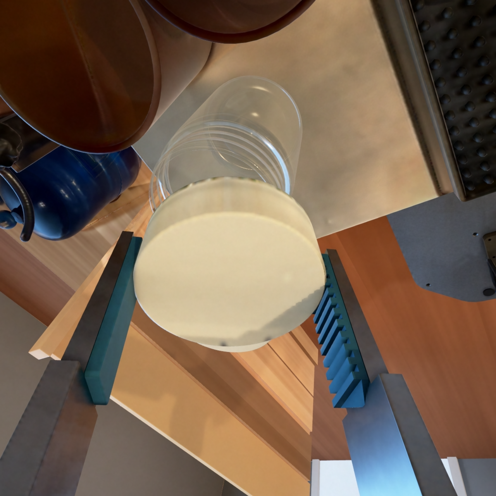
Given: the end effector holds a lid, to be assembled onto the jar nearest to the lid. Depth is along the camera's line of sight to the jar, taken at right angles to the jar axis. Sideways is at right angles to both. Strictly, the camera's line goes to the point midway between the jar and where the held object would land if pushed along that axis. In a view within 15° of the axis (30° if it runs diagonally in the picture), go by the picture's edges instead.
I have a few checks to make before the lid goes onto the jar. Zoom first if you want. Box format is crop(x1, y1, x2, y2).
crop(80, 70, 380, 370)
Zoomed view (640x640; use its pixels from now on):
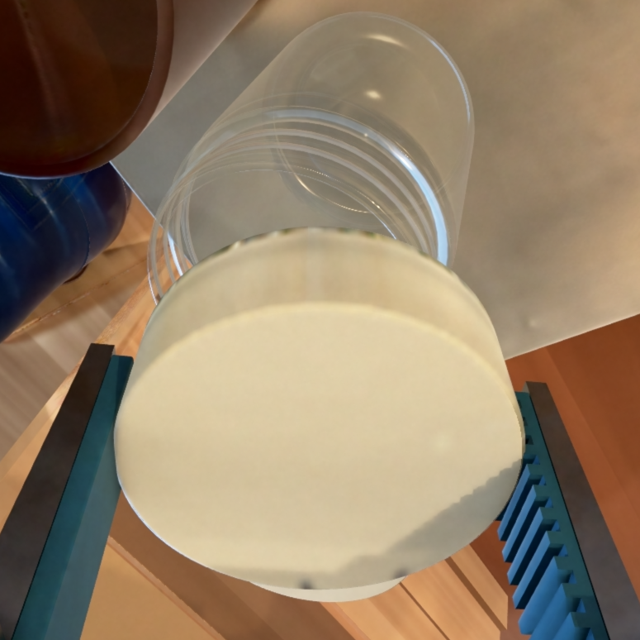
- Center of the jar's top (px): (284, 299)
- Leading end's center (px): (322, 385)
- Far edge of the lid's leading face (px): (273, 497)
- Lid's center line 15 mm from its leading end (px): (322, 448)
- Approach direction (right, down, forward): [0.18, -0.63, 0.76]
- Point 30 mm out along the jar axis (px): (235, 401)
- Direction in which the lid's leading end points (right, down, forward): [-0.04, -0.64, 0.76]
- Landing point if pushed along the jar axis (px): (344, 320)
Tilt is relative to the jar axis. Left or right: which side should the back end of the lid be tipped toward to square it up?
Left
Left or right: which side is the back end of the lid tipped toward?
Right
